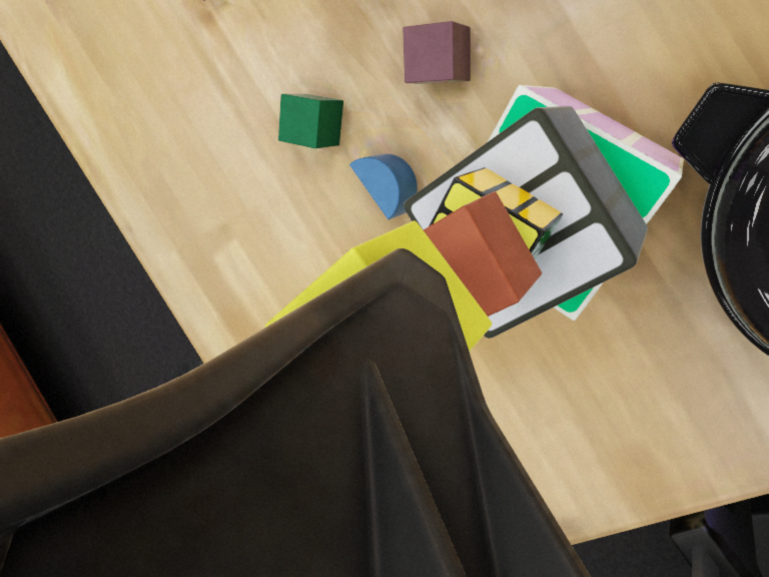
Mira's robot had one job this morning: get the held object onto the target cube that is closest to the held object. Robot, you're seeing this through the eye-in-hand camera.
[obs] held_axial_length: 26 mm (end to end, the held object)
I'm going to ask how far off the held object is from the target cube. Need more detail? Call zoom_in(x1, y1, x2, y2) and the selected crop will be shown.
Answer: zoom_in(230, 130, 550, 450)
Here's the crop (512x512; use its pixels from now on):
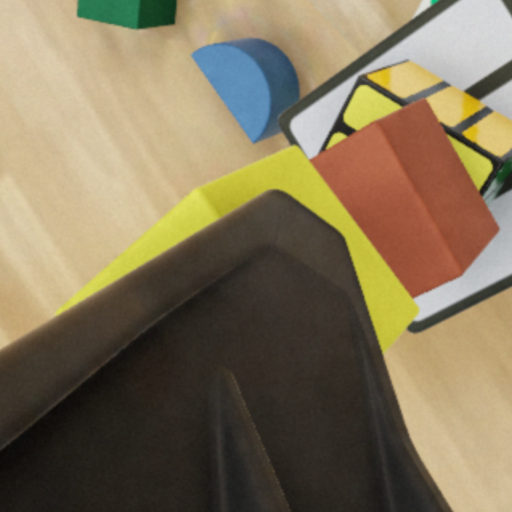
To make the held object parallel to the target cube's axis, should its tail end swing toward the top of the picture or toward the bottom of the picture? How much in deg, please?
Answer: 0°
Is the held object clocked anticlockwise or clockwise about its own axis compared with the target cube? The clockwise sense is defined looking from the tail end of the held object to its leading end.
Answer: anticlockwise
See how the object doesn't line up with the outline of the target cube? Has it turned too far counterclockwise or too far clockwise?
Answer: counterclockwise
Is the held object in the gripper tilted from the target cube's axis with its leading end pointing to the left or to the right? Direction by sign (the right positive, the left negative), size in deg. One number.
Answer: 0
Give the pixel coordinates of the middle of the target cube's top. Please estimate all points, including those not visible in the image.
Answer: (347, 236)
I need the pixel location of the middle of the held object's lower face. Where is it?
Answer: (287, 279)
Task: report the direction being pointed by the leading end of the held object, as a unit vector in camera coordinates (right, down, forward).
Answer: [0.44, -0.28, 0.85]
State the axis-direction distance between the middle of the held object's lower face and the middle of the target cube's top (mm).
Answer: 22.4 mm
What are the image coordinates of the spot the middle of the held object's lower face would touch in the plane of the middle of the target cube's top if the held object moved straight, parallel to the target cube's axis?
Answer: (348, 234)
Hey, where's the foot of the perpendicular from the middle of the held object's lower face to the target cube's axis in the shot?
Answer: (286, 281)
